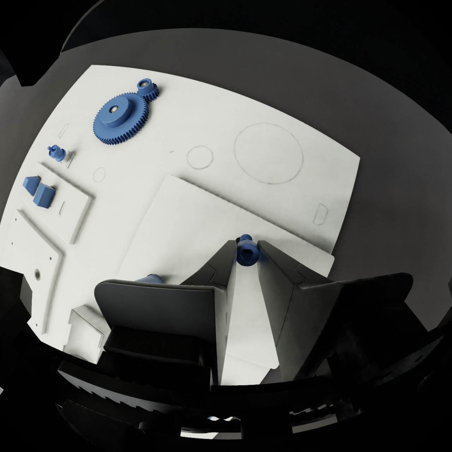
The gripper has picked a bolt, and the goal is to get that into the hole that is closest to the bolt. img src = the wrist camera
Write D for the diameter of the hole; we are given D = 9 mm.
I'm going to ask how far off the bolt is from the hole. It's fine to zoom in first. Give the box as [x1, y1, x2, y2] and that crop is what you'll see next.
[190, 180, 290, 280]
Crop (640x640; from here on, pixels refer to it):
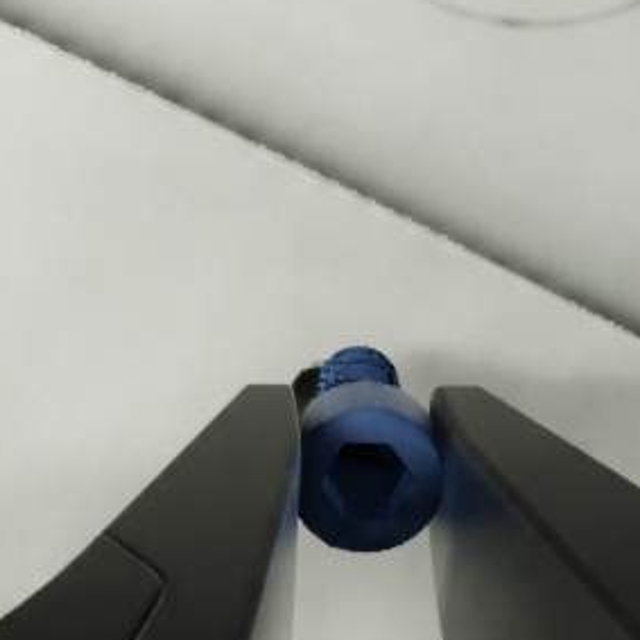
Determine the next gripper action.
Tilt the bolt's rear end 5° right and 19° toward the top of the picture, pivoting on its leading end. Move the bolt 2 mm left and 1 mm toward the bottom of the picture. Then push it straight in.
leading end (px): x=357, y=383
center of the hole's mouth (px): x=330, y=399
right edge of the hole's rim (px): x=370, y=399
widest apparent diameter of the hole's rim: 80 px
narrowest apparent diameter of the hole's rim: 78 px
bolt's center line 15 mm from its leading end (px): x=362, y=430
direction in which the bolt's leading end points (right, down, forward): [0.07, -0.22, 0.97]
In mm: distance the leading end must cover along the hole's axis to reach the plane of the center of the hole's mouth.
Can't tell exactly when looking along the axis: roughly 1 to 17 mm. A side view would help.
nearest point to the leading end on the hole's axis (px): x=343, y=395
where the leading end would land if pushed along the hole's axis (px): x=343, y=388
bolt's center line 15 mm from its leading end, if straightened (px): x=376, y=376
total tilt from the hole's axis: 20°
